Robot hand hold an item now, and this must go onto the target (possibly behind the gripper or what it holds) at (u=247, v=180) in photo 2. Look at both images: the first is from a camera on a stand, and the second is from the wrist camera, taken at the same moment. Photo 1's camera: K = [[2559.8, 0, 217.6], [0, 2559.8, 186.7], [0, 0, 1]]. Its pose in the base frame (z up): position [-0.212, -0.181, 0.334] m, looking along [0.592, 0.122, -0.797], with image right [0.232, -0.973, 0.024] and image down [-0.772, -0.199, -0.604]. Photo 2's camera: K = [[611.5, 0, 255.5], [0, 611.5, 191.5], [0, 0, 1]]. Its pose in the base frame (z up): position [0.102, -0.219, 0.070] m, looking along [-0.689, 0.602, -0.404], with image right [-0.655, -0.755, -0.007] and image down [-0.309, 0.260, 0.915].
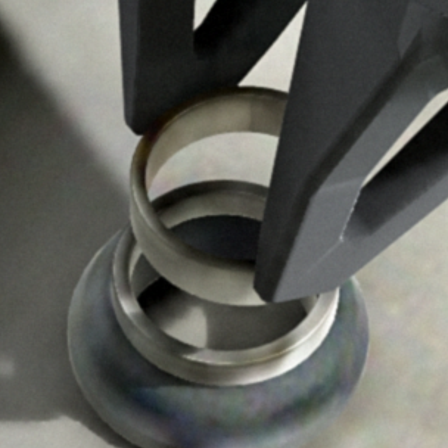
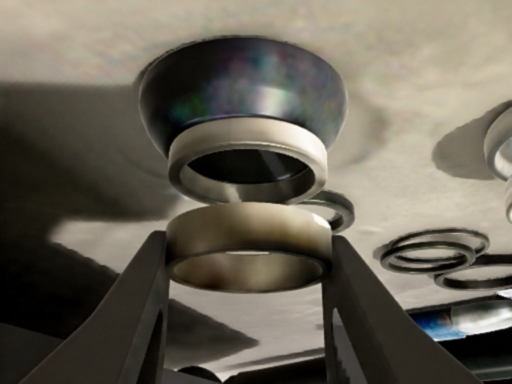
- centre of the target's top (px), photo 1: x=225, y=269
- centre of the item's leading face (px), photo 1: x=244, y=211
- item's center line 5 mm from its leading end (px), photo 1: x=245, y=191
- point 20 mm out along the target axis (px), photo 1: x=229, y=190
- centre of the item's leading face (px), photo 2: x=248, y=232
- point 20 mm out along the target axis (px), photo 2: x=246, y=268
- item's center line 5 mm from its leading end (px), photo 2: x=248, y=255
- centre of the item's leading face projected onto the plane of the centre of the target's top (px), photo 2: x=249, y=175
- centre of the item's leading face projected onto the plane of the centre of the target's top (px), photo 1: x=242, y=262
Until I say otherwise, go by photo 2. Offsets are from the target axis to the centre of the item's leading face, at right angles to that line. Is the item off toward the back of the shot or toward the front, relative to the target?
Toward the front
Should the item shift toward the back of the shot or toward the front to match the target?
Toward the back
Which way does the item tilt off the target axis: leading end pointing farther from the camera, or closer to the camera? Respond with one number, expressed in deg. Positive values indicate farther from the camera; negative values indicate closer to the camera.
-0.7
